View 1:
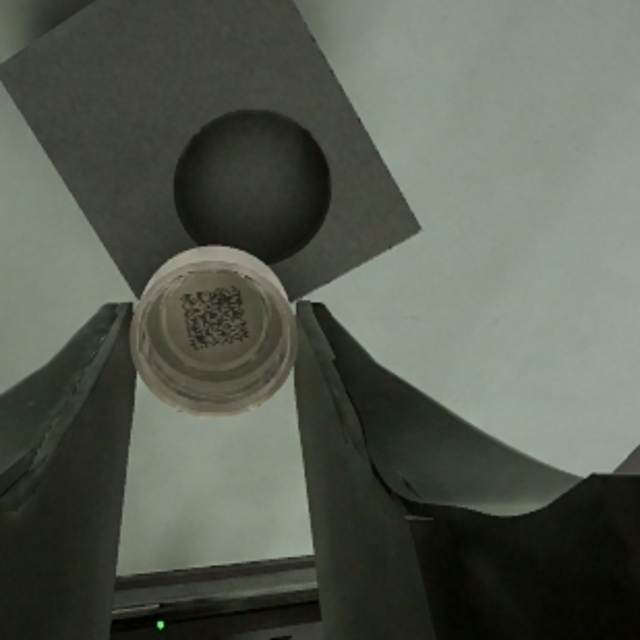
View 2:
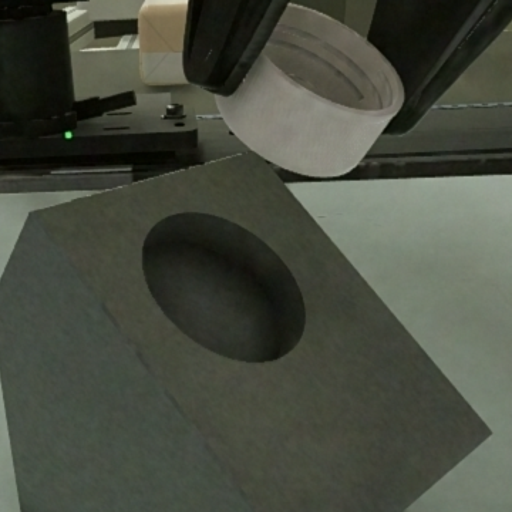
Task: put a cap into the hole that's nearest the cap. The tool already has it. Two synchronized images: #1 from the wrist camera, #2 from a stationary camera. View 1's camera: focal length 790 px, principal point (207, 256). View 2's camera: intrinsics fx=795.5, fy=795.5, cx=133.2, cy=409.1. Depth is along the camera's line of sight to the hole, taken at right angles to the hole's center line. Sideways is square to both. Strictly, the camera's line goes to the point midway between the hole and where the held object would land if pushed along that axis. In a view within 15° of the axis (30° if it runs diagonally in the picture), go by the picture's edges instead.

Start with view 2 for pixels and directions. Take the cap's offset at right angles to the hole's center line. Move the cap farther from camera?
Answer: No

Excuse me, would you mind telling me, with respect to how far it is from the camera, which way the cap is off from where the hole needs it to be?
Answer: Too far from the camera

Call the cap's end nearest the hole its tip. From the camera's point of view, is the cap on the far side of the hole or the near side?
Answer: The far side

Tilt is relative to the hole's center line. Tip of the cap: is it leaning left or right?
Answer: Right.

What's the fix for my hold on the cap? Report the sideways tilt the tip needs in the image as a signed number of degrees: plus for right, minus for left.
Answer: -5°
